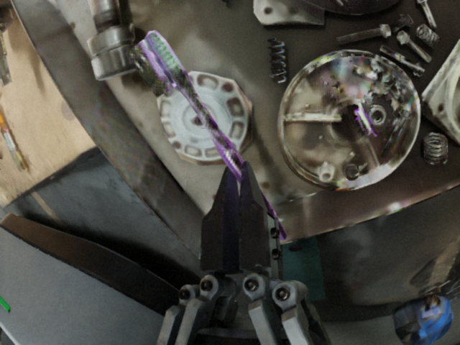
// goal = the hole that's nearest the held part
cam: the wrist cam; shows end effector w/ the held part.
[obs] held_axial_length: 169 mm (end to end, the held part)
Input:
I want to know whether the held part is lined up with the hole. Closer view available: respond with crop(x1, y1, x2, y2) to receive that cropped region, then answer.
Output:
crop(240, 190, 340, 290)
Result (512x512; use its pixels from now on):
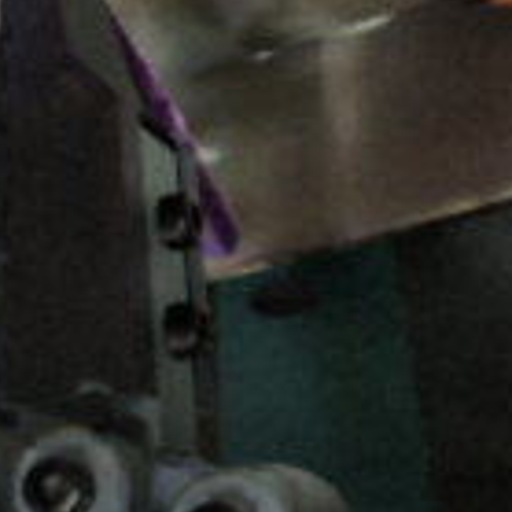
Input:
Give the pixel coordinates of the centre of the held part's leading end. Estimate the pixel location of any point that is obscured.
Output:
[223, 253]
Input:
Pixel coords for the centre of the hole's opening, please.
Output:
[280, 299]
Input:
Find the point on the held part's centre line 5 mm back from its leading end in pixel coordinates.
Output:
[214, 238]
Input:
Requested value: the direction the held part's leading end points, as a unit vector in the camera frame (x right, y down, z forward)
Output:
[0.47, 0.68, 0.56]
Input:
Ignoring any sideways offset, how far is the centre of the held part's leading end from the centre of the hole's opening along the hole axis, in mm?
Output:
15.3 mm
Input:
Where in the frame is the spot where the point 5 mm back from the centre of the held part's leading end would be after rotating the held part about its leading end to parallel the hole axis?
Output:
[216, 234]
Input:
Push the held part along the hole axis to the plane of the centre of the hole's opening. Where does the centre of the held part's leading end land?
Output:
[242, 307]
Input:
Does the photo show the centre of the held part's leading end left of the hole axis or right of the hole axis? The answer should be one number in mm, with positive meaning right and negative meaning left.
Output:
-6.4
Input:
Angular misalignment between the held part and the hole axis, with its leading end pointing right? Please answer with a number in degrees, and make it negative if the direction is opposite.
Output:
7
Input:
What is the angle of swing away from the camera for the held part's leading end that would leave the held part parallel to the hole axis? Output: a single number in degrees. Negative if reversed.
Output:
-7
